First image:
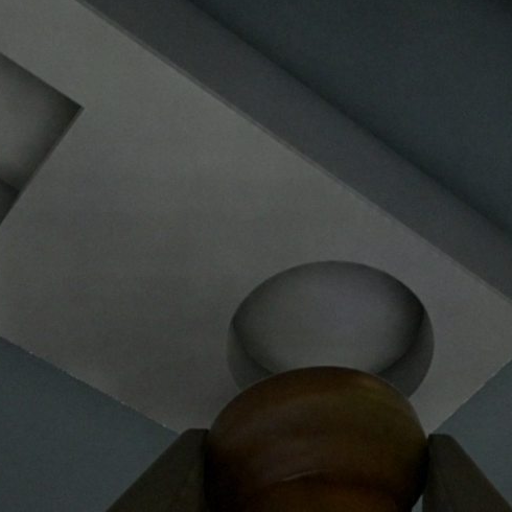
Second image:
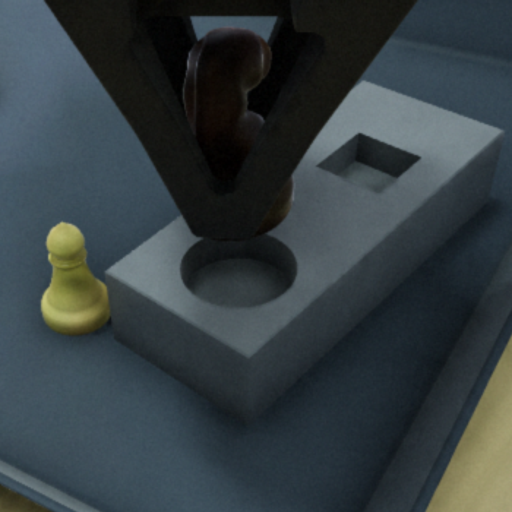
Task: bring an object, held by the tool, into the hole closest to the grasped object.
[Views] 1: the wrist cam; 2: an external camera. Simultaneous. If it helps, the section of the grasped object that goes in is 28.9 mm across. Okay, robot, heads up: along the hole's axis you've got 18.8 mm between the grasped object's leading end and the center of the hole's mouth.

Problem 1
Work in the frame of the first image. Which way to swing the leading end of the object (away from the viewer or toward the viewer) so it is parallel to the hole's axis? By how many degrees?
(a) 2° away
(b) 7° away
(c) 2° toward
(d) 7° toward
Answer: b

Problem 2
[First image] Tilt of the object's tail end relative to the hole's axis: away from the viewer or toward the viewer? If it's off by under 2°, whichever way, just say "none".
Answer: Away

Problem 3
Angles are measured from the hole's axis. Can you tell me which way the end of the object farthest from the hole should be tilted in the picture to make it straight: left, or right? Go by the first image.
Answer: Left

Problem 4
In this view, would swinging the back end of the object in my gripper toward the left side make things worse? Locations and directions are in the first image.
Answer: No

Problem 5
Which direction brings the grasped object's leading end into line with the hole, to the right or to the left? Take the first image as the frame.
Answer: Right
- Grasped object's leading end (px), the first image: (313, 440)
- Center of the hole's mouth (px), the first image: (330, 349)
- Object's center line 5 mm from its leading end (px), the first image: (317, 471)
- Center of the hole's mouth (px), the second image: (238, 267)
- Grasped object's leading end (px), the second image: (238, 204)
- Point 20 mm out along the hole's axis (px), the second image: (238, 207)
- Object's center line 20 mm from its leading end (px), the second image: (228, 141)
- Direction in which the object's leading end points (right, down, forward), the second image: [0.22, 0.62, 0.75]
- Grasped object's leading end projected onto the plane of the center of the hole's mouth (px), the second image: (238, 260)
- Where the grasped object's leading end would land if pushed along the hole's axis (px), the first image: (311, 350)
